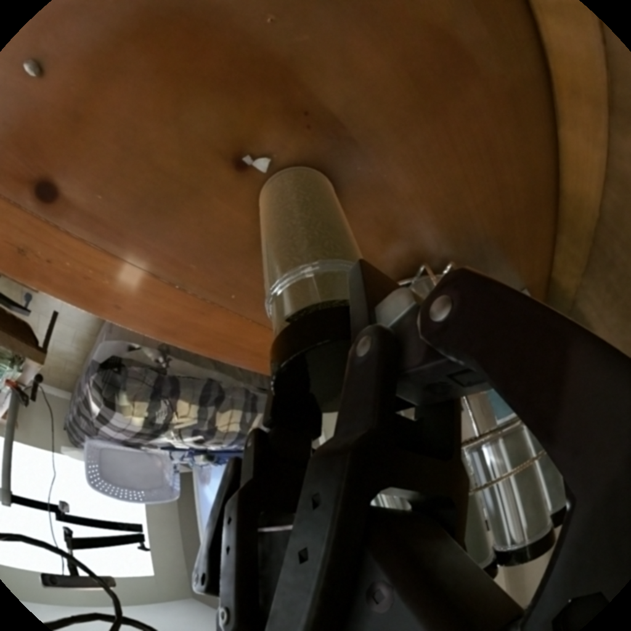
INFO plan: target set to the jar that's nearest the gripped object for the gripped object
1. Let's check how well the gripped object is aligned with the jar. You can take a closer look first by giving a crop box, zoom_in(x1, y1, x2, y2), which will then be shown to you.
zoom_in(230, 240, 420, 430)
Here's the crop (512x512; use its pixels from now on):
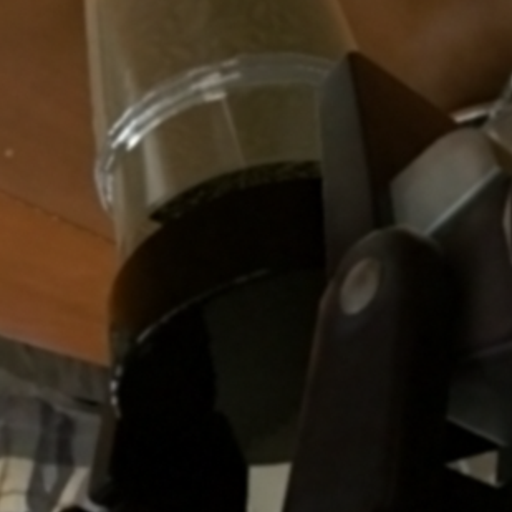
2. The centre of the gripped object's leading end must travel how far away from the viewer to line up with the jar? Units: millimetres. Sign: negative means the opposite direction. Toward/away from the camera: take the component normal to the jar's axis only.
0
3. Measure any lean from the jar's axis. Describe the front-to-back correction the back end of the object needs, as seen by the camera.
Leaning away from the camera
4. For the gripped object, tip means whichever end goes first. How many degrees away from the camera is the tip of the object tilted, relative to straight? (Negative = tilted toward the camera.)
11°
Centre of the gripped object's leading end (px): [280, 304]
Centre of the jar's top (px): [264, 245]
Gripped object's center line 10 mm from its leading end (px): [296, 367]
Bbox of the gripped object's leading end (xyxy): [106, 174, 444, 395]
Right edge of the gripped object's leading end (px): [445, 261]
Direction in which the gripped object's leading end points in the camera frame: [-0.15, -0.69, 0.70]
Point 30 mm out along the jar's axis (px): [313, 458]
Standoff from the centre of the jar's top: 9 mm
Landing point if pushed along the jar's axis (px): [266, 244]
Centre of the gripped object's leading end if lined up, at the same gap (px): [278, 305]
